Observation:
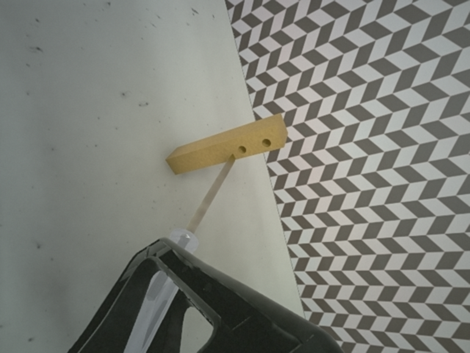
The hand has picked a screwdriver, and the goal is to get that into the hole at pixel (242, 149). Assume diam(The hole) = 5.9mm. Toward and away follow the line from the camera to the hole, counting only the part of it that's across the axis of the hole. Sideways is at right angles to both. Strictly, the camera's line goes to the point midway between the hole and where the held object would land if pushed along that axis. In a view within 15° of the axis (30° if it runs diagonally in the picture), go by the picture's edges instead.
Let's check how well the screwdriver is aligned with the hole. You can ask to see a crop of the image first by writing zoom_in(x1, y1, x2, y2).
zoom_in(180, 110, 280, 210)
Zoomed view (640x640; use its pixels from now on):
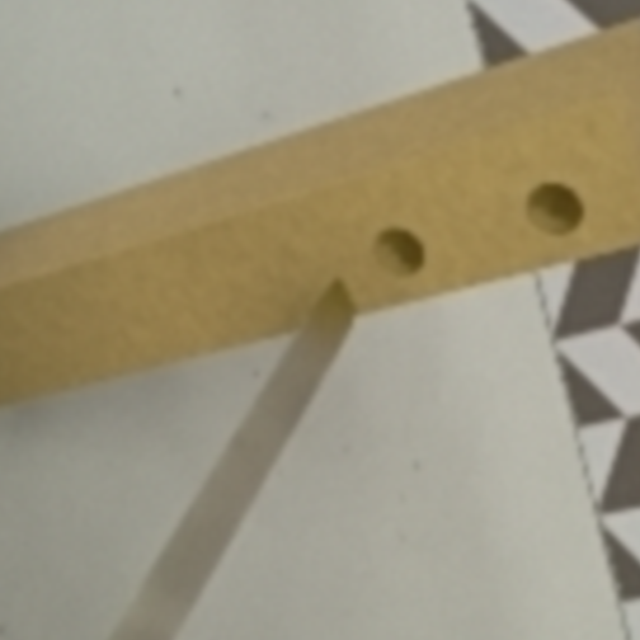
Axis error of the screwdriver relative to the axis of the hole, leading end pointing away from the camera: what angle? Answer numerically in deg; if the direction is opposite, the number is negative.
-0.2
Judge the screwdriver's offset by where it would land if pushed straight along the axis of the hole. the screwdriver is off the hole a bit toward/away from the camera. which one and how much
away, 6 mm
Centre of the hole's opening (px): (398, 252)
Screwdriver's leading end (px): (346, 293)
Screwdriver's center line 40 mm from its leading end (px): (204, 533)
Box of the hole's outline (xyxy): [372, 228, 425, 276]
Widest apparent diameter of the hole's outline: 55 px
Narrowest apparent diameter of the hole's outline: 45 px
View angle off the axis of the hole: 34.5 degrees
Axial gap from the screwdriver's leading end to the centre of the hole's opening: 3 mm
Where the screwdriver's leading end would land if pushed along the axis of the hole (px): (354, 280)
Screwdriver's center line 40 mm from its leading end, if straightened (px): (205, 533)
